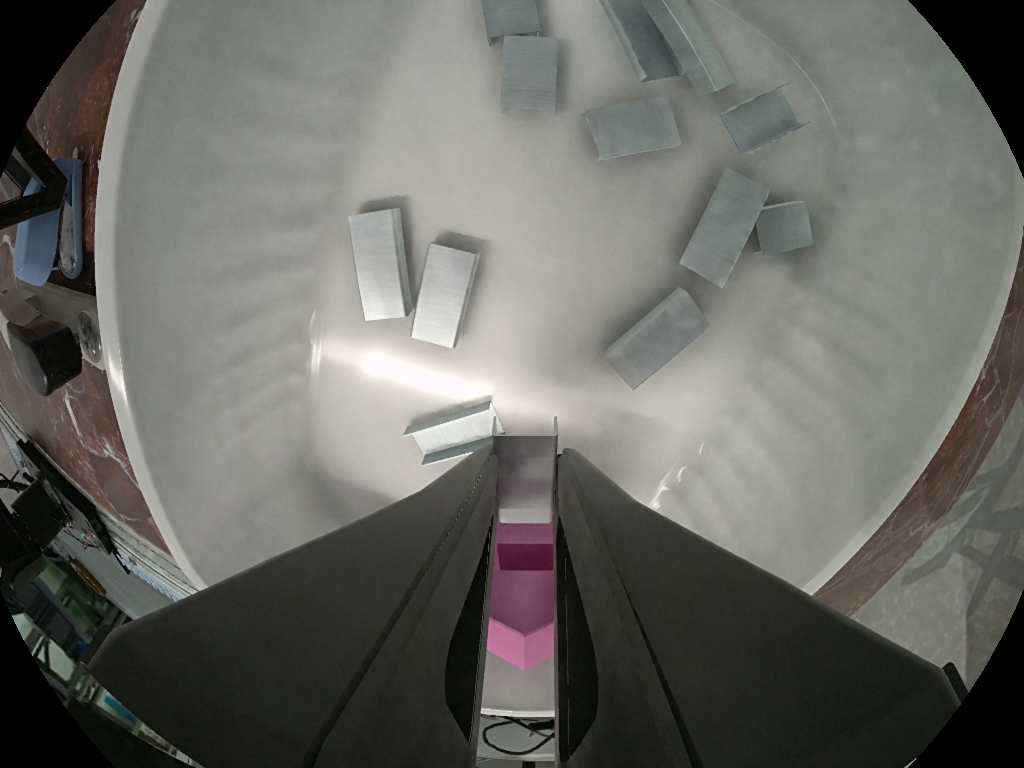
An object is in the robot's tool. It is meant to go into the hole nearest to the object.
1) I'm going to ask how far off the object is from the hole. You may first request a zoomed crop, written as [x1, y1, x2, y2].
[350, 350, 630, 630]
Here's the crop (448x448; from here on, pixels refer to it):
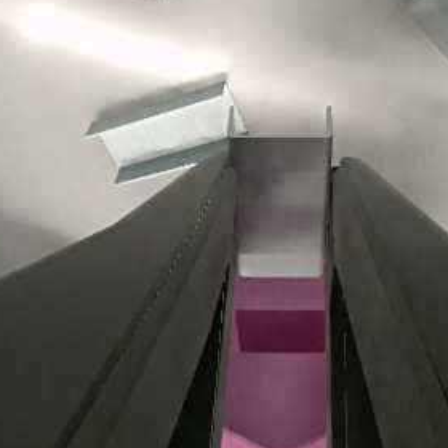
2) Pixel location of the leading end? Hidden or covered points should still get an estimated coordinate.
(281, 261)
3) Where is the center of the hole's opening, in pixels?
(281, 330)
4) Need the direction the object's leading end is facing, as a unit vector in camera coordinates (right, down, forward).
[0.03, 0.83, 0.55]
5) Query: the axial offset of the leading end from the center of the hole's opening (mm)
15
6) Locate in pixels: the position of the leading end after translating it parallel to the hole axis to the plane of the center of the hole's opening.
(281, 321)
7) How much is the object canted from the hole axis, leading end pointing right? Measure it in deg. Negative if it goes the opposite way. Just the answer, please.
0
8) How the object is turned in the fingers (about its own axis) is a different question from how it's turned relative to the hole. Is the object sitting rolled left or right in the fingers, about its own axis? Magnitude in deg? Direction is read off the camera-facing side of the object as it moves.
1° right
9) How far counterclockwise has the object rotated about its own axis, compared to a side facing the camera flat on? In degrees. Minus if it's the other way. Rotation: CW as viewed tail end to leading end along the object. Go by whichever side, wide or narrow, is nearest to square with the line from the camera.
-1
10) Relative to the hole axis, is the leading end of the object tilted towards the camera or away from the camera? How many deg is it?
7° away
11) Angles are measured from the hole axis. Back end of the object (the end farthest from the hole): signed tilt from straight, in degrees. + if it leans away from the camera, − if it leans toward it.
-7°
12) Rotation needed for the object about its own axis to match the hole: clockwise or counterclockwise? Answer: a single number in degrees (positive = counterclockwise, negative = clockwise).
0
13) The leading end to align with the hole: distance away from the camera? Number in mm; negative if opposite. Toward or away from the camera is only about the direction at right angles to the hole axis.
-2
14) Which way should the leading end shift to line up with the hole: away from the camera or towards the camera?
towards
